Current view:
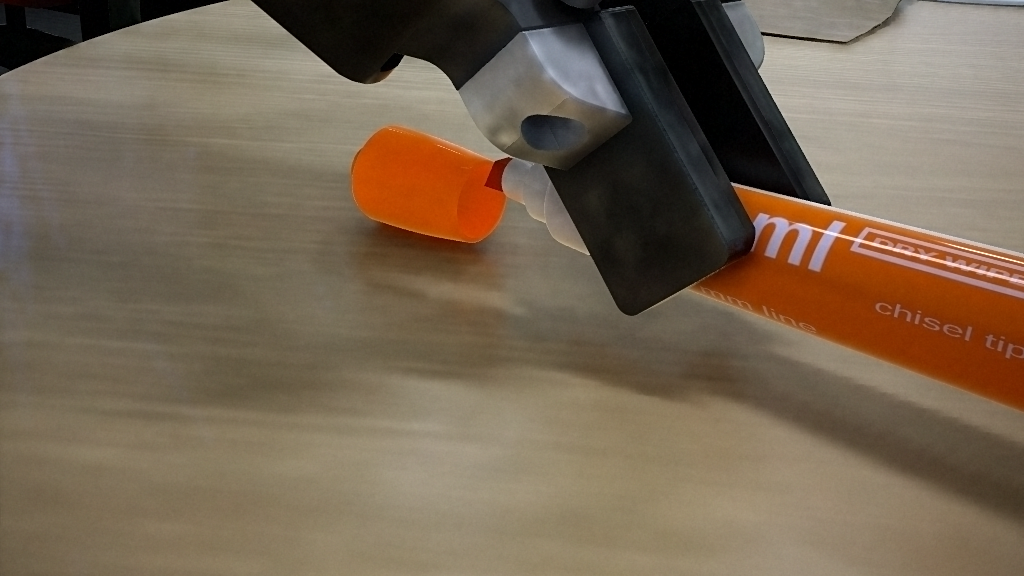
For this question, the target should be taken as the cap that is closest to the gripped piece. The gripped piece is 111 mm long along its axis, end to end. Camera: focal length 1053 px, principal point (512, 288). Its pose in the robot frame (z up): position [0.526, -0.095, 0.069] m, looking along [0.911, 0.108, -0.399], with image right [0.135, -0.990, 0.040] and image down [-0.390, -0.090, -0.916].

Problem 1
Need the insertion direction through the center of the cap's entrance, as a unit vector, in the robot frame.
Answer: [0.52, 0.86, 0.00]
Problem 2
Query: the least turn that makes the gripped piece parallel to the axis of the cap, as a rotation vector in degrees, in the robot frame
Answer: [1, 0, 5]
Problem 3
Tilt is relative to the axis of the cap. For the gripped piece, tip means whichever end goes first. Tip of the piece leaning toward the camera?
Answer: No
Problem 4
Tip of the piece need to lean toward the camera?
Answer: Yes
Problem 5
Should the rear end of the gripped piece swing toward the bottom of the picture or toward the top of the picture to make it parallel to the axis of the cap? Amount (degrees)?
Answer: Up, 1 degree
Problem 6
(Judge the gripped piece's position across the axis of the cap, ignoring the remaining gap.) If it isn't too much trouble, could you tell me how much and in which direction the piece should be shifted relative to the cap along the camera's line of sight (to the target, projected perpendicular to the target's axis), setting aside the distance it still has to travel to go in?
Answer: 1.9 mm away from the camera
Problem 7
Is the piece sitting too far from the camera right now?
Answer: No
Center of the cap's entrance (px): (481, 202)
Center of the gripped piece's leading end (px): (491, 175)
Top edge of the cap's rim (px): (491, 166)
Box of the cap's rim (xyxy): [457, 166, 504, 237]
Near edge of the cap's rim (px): (459, 196)
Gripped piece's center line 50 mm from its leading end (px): (739, 252)
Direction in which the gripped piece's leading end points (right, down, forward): [-0.72, -0.29, 0.63]
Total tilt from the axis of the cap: 5 degrees
